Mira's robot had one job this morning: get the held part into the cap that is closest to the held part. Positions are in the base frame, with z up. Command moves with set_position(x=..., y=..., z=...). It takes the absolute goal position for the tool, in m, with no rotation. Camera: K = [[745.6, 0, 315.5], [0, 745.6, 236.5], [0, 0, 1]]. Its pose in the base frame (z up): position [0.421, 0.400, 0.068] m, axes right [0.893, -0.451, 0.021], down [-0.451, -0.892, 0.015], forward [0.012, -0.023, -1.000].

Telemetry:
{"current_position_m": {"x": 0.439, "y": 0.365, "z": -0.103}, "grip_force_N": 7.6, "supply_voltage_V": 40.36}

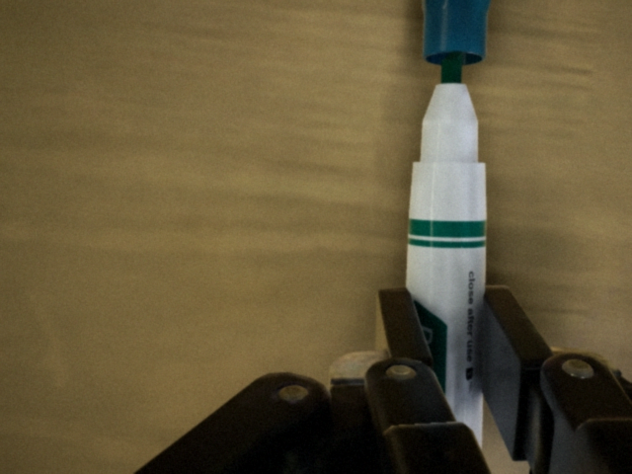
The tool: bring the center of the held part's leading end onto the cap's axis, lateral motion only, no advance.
set_position(x=0.441, y=0.364, z=-0.113)

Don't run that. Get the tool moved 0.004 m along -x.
set_position(x=0.435, y=0.365, z=-0.103)
